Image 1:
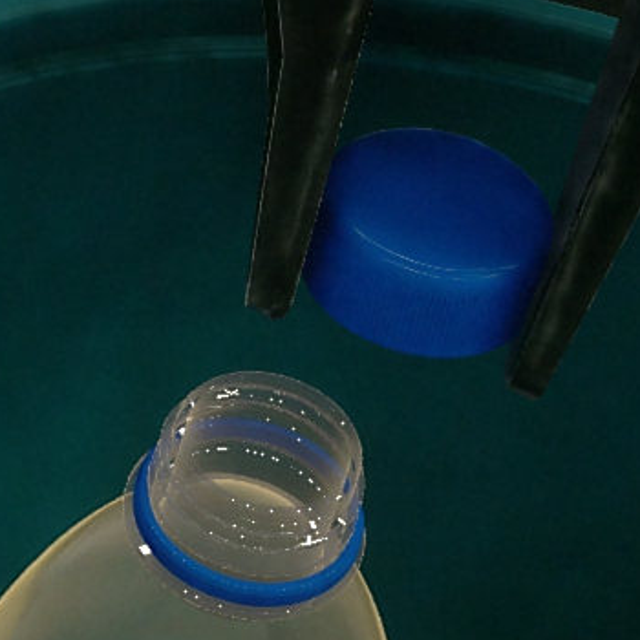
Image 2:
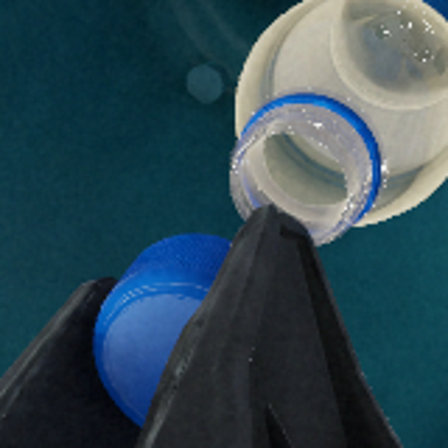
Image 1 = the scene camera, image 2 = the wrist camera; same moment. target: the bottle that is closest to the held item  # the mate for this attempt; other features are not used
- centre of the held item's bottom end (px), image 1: (417, 275)
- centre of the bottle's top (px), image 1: (269, 441)
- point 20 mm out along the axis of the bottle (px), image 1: (302, 336)
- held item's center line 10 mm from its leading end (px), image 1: (434, 216)
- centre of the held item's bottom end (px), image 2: (208, 318)
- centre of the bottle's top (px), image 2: (290, 188)
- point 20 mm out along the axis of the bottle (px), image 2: (259, 230)
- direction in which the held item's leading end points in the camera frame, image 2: [0.25, -0.24, 0.94]
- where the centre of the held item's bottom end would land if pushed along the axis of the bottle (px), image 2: (259, 246)
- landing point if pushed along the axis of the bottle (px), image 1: (367, 422)

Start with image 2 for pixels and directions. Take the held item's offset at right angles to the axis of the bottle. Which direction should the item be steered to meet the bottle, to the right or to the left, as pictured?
It should be steered to the right.

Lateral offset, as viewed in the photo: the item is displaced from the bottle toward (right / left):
Left

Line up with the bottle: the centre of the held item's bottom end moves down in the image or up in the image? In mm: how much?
up, 12.9 mm

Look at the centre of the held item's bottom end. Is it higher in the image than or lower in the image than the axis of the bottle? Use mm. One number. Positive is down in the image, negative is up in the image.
+12.9

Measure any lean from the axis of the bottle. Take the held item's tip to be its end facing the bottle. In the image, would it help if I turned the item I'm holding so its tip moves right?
Yes

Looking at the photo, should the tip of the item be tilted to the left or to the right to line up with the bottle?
To the right.

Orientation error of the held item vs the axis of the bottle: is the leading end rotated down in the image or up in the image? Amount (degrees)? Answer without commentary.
up, 3°

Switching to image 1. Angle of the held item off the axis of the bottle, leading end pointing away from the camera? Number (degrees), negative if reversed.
-4

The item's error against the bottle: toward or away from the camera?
Away

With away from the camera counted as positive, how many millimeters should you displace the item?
-8.8 mm
